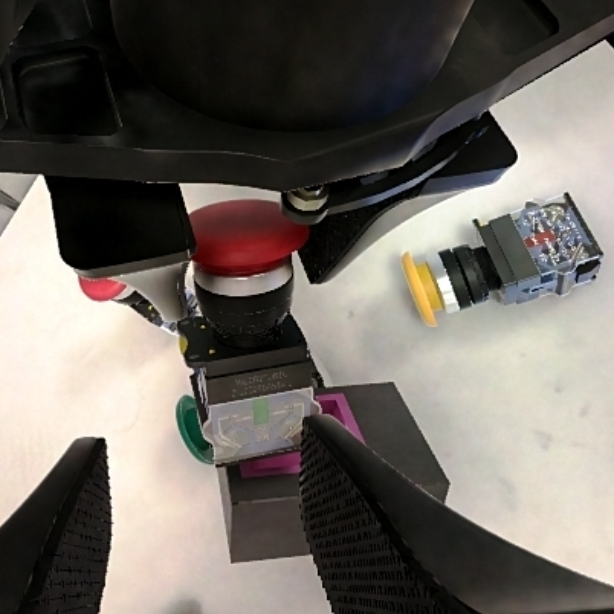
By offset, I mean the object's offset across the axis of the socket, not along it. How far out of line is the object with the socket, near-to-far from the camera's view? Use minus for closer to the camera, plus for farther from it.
-14.9 mm

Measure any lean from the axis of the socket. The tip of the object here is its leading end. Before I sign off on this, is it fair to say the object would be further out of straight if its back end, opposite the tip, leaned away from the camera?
Yes

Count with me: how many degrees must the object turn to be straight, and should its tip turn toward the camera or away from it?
3 degrees, away from the camera.

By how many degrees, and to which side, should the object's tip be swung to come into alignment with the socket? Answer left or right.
5 degrees, left

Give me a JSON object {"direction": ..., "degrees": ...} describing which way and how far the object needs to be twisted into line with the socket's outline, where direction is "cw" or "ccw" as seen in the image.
{"direction": "cw", "degrees": 4}

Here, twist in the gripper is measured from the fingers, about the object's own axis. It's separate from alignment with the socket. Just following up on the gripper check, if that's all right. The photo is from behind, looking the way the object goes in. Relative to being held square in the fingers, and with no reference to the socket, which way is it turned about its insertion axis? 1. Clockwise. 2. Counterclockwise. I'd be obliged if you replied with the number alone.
1

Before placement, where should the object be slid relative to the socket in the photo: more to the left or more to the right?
It should be slid more to the right.

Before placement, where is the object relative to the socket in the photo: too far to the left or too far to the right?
It's too far to the left.
